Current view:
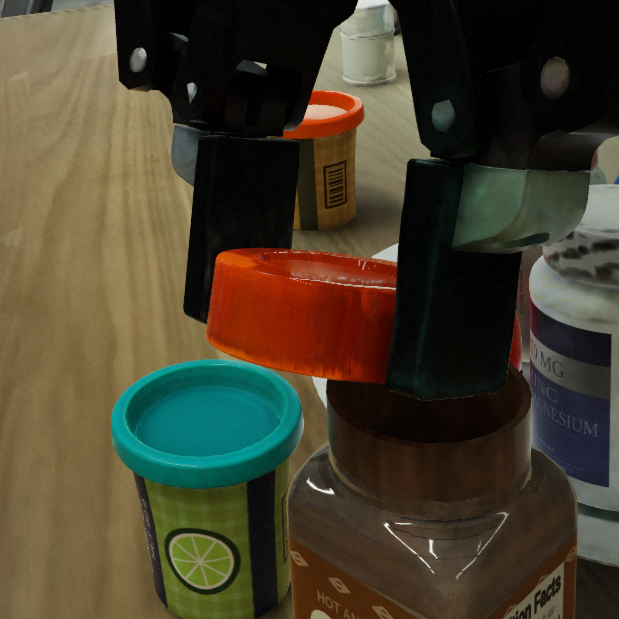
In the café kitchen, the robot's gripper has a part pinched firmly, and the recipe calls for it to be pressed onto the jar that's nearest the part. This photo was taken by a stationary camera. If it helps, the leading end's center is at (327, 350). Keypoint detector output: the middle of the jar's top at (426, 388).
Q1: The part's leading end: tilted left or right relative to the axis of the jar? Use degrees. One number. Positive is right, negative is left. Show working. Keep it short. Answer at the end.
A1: Leading end at (327, 350)
10 mm back along its center line: (333, 295)
If it were straight, that would be at (324, 301)
The difference has a component of 7.7 px right
At about 5.73 px/mm, that's 7.7 / 5.73 = 1.3 mm
Its rear end leans asin(1.3 / 10) = 7° that way, so its leading end points left
Answer: -7
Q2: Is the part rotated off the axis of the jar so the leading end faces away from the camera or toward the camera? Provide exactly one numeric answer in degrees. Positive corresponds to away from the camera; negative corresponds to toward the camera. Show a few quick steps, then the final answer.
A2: If it were straight, the part would be seen about 59° from end-on
It's seen about 78° from end-on
Its rear end leans 78 - 59 = 19° away from the camera, so its leading end points toward the camera
Answer: -19
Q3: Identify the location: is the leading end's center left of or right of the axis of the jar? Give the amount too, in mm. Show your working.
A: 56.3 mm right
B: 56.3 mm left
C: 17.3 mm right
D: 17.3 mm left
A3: Leading end at (327, 350), jar at (426, 388)
Gap along the axis ≈ 13.2 mm
Pushed straight on, it lands at (331, 414)
Its miss has a component of 96.2 px left
Scale that way ≈ 5.56 px/mm
Offset = 96.2 / 5.56 = 17.3 mm
Answer: D
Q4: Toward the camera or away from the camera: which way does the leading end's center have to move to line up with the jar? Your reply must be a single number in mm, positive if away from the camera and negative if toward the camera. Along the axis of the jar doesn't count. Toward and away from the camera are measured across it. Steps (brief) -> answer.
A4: Leading end at (327, 350), jar at (426, 388)
Gap along the axis ≈ 13.2 mm
Pushed straight on, it lands at (331, 414)
Its miss has a component of 27.4 px toward the camera
Scale that way ≈ 3.07 px/mm
Offset = 27.4 / 3.07 = 8.9 mm
Answer: +8.9
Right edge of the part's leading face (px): (456, 368)
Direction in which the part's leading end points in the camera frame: [-0.09, 1.00, 0.02]
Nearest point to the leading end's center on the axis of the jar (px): (424, 325)
